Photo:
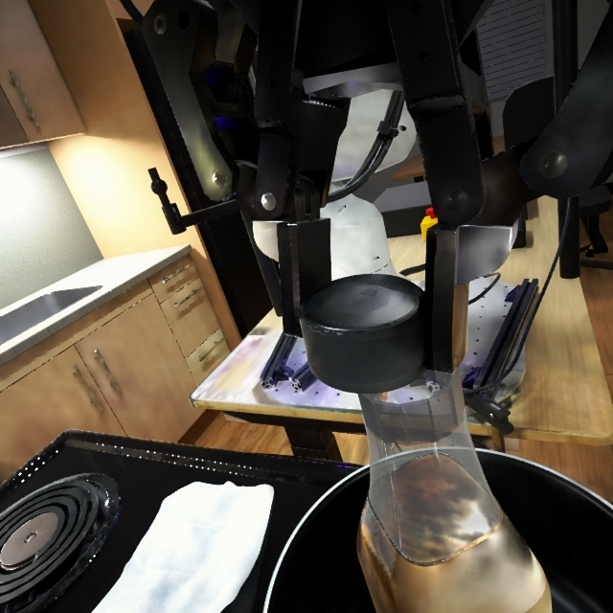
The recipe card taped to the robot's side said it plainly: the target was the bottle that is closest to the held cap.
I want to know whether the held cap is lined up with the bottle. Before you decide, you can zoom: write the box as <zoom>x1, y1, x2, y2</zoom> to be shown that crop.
<zoom>270, 230, 530, 490</zoom>
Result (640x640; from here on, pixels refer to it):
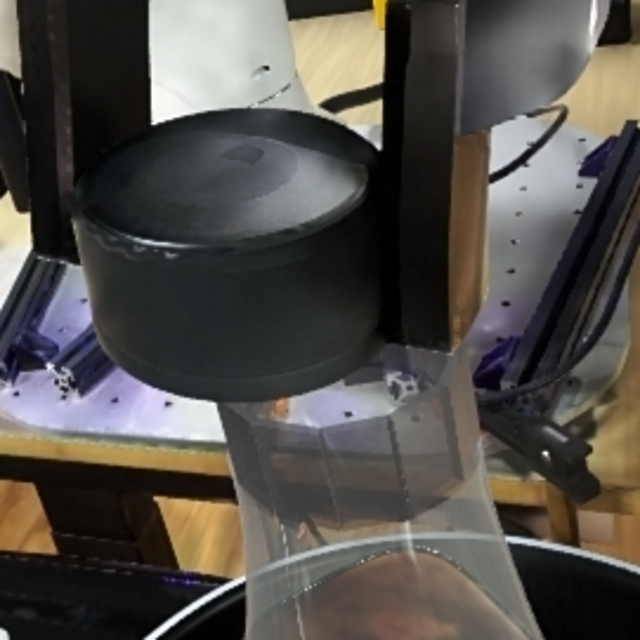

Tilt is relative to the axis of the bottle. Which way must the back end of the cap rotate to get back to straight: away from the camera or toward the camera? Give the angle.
Away from the camera, 2°

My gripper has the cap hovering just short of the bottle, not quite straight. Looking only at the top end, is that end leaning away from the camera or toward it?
Toward the camera.

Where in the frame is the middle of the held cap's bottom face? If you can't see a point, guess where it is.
(242, 305)

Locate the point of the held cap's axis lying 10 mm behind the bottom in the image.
(233, 238)

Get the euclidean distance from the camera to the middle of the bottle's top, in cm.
14.5 cm

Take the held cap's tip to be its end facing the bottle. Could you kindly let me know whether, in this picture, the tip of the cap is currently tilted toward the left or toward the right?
The tip is tilted toward the left.

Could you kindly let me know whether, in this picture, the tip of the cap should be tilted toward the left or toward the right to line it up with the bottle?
The tip should be tilted toward the right.

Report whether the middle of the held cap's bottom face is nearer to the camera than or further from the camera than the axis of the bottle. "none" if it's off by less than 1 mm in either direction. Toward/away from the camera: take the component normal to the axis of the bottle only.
Nearer

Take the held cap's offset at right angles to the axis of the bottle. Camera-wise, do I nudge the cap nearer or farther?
farther

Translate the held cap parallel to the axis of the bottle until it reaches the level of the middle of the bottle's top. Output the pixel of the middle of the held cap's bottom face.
(264, 391)

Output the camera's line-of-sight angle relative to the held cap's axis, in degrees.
56

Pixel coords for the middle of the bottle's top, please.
(331, 350)

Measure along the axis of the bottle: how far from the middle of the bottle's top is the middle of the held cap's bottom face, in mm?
14 mm

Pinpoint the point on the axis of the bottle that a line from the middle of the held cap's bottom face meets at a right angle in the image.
(313, 264)

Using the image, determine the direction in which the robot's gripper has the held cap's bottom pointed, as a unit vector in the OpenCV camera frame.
[0.17, 0.88, 0.44]
